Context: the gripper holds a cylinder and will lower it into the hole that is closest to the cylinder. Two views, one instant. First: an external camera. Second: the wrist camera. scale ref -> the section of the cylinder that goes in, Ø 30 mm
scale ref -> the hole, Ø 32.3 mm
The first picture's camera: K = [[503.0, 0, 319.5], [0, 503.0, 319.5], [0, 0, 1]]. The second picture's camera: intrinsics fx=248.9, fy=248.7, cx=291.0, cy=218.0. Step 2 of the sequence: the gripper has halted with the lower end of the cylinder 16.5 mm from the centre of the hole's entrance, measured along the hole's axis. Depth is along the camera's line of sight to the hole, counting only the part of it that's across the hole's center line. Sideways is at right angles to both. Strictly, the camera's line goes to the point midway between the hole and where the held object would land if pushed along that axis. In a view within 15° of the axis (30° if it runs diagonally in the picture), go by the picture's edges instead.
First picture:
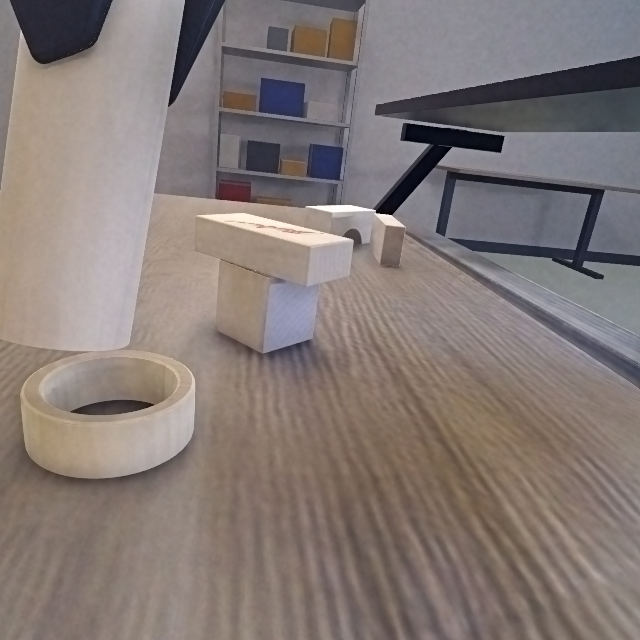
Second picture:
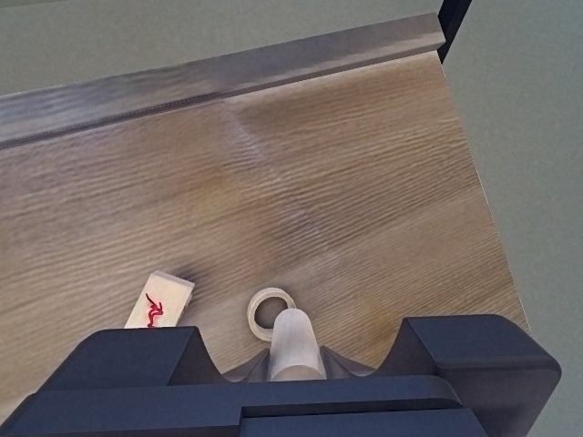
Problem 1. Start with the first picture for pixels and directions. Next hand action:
Tilt the cylinder's rear end 10 deg to the left and 10 deg toward the viewer, pivoting on its leading end. Shift the cylinder 11 mm to the right and 7 mm away from the viewer. Then slide it straight in.
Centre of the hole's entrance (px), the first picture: [113, 380]
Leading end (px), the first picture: [60, 334]
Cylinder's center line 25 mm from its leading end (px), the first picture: [76, 226]
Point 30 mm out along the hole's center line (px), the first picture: [110, 269]
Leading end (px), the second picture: [292, 327]
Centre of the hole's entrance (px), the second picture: [273, 316]
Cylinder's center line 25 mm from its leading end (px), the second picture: [293, 339]
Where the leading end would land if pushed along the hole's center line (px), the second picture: [287, 320]
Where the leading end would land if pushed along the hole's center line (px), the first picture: [64, 397]

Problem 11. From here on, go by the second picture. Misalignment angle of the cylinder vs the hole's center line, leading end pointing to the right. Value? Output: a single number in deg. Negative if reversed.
+14

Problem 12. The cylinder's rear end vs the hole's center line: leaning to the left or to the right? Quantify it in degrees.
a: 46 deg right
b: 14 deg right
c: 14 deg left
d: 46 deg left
c

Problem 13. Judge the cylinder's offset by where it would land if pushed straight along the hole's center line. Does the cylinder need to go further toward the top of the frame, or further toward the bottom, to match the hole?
Further toward the top

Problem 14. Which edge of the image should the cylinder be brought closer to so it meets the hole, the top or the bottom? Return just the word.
top
